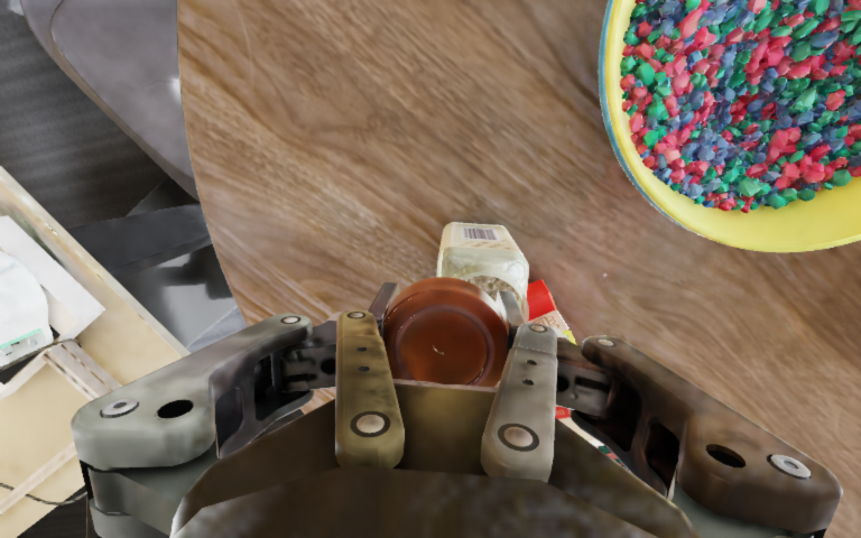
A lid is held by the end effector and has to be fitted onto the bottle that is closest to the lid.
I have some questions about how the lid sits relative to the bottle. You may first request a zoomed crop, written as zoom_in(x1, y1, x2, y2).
zoom_in(290, 170, 540, 420)
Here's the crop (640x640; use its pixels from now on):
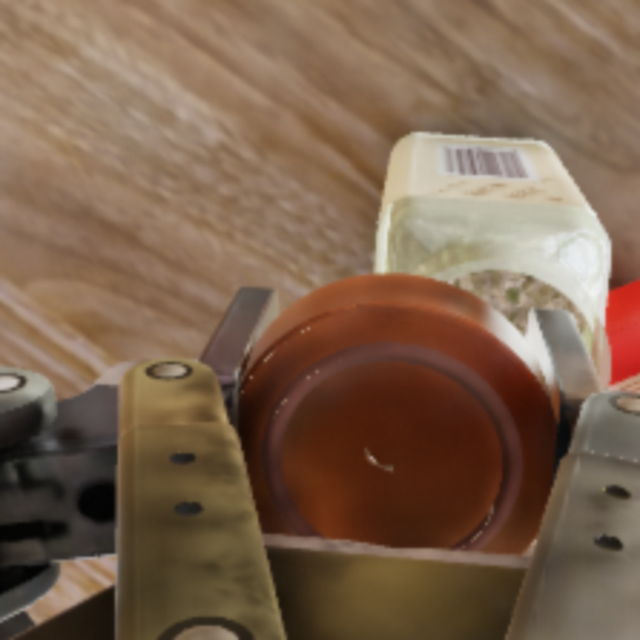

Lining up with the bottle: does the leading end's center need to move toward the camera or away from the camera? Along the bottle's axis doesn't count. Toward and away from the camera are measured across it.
away
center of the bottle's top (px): (493, 369)
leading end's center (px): (393, 421)
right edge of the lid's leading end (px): (553, 415)
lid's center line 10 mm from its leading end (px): (392, 456)
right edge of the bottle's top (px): (612, 365)
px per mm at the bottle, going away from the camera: 5.6
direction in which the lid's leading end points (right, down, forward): [0.05, -0.29, 0.95]
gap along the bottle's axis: 24.3 mm
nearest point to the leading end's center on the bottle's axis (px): (504, 437)
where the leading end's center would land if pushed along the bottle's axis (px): (398, 356)
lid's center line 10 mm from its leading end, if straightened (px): (391, 455)
